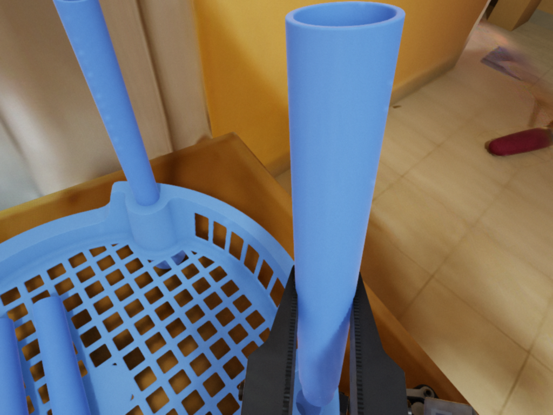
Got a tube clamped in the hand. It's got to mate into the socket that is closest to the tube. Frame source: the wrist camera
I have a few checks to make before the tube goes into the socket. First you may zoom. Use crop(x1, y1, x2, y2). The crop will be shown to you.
crop(270, 305, 380, 415)
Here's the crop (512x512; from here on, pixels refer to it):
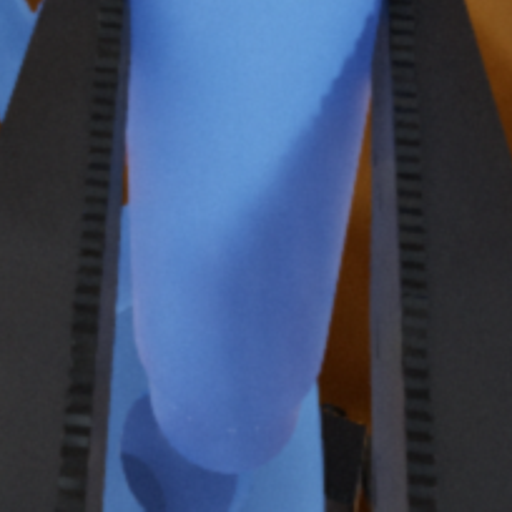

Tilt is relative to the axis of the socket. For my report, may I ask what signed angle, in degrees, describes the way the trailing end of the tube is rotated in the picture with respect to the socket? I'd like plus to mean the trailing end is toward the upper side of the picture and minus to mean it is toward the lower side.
+10°
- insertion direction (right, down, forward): [-0.08, 0.61, 0.79]
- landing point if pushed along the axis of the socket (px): (178, 433)

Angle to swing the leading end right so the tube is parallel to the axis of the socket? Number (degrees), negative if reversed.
-8

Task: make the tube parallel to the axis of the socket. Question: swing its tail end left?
no
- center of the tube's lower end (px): (224, 392)

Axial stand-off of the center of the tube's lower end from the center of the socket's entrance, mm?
Unclear when looking along the axis: about 26 to 51 mm. A look from the side would help.
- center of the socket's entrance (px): (188, 451)
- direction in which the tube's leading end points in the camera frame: [0.06, 0.74, 0.67]

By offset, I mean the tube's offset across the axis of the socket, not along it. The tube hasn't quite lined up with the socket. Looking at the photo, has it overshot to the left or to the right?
It has overshot to the left.

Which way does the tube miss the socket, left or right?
left

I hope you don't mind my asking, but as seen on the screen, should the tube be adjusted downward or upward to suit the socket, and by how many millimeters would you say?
Downward, 2 mm

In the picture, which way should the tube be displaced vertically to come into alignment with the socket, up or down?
Down
